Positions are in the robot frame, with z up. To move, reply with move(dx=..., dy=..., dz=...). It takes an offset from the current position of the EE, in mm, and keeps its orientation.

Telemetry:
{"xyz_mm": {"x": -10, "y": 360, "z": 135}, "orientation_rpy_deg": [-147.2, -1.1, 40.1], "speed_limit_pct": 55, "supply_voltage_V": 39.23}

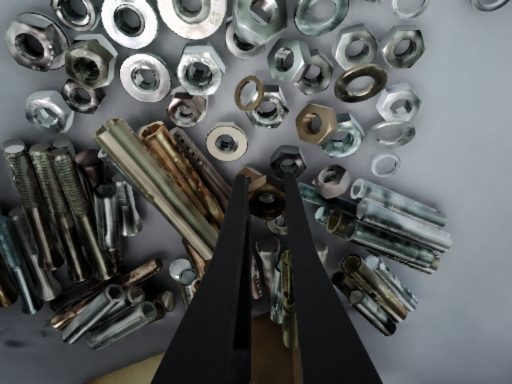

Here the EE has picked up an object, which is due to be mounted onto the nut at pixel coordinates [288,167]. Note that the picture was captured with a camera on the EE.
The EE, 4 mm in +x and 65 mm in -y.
move(dx=4, dy=-65, dz=0)

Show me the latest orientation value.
[-147.2, -1.1, 40.1]
